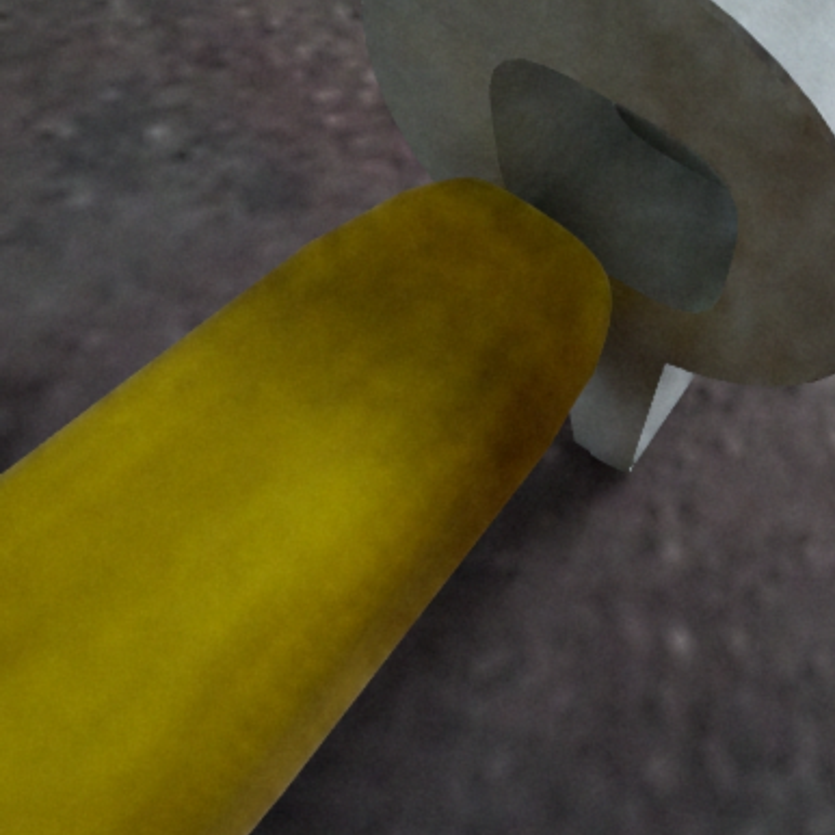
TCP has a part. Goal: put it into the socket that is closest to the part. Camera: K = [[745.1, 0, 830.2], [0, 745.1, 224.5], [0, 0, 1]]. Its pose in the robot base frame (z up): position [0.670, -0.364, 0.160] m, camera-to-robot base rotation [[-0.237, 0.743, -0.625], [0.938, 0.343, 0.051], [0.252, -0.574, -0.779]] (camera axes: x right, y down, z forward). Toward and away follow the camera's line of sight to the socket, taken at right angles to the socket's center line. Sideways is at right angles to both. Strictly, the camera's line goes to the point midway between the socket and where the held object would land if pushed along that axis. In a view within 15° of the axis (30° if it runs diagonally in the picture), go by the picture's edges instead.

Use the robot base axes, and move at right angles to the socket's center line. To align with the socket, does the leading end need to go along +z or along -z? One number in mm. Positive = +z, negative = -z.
+13.8

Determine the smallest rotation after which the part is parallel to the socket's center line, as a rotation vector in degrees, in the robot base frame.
[-1, -4, 2]

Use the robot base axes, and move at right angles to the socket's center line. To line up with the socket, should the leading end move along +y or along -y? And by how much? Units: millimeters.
7.7 mm +y

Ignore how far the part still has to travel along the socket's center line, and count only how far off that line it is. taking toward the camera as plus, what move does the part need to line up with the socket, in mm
+15.8 mm

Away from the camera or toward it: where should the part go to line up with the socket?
Toward it

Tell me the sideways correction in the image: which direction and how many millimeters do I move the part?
Right, 1.8 mm

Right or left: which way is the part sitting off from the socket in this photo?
left

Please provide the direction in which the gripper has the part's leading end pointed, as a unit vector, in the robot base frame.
[-0.97, 0.24, 0.07]

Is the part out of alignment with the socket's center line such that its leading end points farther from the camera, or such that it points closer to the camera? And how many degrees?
5° closer

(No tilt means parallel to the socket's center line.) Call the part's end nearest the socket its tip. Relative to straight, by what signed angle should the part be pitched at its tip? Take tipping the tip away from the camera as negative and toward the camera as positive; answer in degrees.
-5°

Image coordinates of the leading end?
(544, 248)

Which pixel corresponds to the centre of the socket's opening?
(610, 200)

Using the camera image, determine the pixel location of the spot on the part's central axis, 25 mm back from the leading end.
(385, 407)

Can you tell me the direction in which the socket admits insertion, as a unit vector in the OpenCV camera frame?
[0.42, -0.66, 0.62]

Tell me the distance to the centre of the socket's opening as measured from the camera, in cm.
8.9 cm

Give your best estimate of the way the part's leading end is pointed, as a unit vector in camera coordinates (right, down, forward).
[0.47, -0.68, 0.56]

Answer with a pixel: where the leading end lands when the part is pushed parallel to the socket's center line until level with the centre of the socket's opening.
(556, 235)
